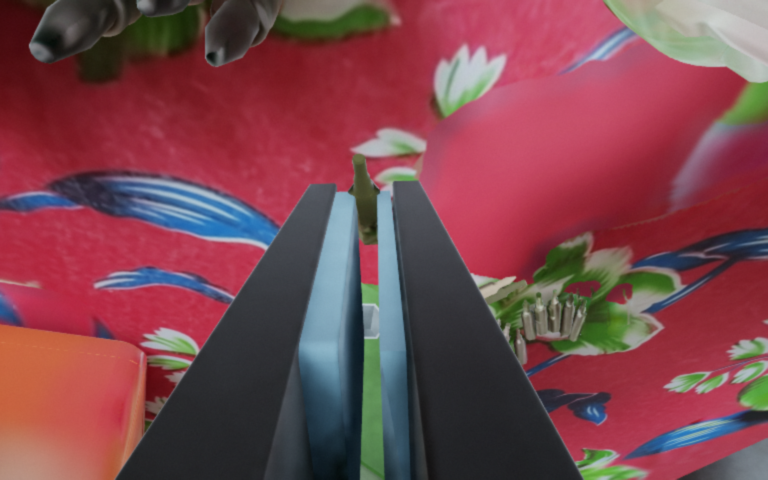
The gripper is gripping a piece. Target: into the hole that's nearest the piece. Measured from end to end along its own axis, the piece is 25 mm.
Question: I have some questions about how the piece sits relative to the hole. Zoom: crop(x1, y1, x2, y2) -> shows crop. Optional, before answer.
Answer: crop(240, 100, 530, 390)
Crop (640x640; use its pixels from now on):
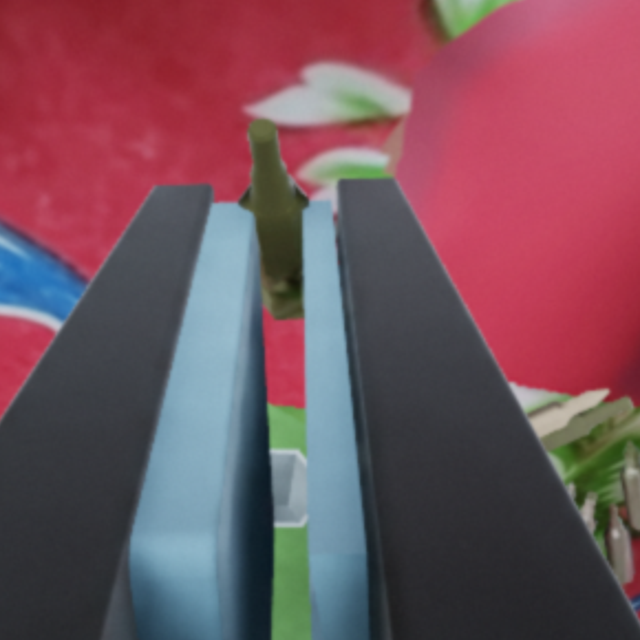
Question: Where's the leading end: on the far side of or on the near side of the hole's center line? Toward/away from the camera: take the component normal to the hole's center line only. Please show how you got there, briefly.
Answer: Leading end at [289, 301], hole at [273, 487]
Gap along the axis ≈ 31.7 mm
Pushed straight in, it lands at [272, 461]
Its miss has a component of 25.1 px to the far side
Scale that way ≈ 8.6 px/mm
Offset = 25.1 / 8.6 = 2.9 mm
Answer: Far side
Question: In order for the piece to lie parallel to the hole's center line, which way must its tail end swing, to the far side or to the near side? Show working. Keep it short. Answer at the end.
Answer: Leading end at [289, 301]
20 mm back along its center line: [268, 172]
If it were straight, that would be at [307, 132]
The difference has a component of 39.8 px to the near side
At about 11.61 px/mm, that's 39.8 / 11.61 = 3.4 mm
Its tail end leans asin(3.4 / 20) = 10° that way, so its leading end points to the far side
Answer: Far side
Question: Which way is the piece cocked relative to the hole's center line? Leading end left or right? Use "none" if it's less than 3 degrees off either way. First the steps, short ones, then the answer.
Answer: Leading end at [289, 301]
20 mm back along its center line: [268, 172]
If it were straight, that would be at [307, 132]
The difference has a component of 33.5 px left
At about 15.5 px/mm, that's 33.5 / 15.5 = 2.2 mm
Its tail end leans asin(2.2 / 20) = 6° that way, so its leading end points right
Answer: Right
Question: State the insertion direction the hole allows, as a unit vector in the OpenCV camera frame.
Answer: [-0.08, 0.55, 0.83]
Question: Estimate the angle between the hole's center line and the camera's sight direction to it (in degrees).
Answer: 23
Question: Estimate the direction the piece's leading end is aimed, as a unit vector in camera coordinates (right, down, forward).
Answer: [0.04, 0.40, 0.91]
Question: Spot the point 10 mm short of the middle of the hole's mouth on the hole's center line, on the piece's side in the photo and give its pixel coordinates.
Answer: [277, 447]
